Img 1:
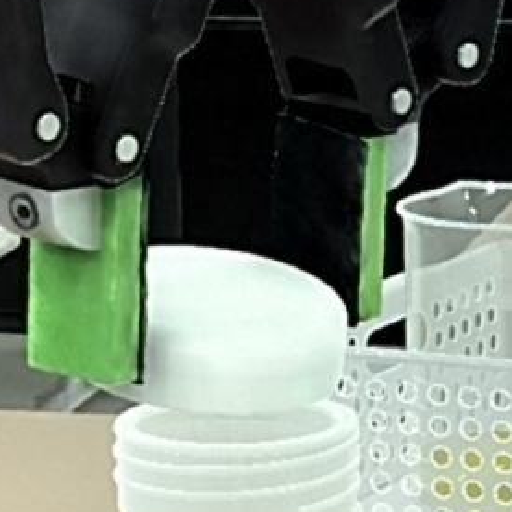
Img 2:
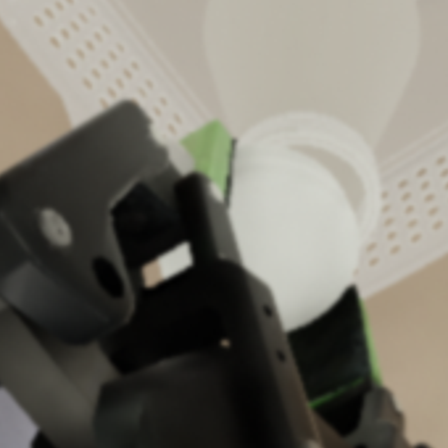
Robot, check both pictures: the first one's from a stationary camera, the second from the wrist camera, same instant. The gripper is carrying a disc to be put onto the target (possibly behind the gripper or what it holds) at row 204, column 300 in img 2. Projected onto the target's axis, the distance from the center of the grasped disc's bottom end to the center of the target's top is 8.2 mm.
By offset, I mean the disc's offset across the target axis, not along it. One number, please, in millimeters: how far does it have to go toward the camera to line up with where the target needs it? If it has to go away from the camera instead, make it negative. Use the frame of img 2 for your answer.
+5.6 mm
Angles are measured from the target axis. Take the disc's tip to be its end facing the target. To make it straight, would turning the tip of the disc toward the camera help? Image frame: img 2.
Yes
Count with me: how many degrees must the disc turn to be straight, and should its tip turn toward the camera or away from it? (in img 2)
7 degrees, toward the camera.
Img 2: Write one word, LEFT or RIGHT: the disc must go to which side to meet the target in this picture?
RIGHT
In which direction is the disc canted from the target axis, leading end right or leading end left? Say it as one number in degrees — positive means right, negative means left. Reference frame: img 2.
-9
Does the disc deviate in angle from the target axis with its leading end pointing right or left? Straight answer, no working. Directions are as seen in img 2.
left
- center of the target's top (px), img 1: (236,418)
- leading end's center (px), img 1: (201,362)
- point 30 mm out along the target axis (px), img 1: (232,257)
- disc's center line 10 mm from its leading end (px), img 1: (206,313)
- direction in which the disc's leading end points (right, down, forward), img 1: [-0.11, 0.95, 0.30]
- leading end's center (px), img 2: (256,232)
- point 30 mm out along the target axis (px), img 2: (295,267)
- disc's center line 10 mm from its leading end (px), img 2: (259,249)
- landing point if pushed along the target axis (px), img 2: (258,216)
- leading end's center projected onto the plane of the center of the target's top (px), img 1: (202,405)
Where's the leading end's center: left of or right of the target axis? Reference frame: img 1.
left
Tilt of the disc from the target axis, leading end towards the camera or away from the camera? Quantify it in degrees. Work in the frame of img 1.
9° away
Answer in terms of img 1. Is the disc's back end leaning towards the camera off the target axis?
yes
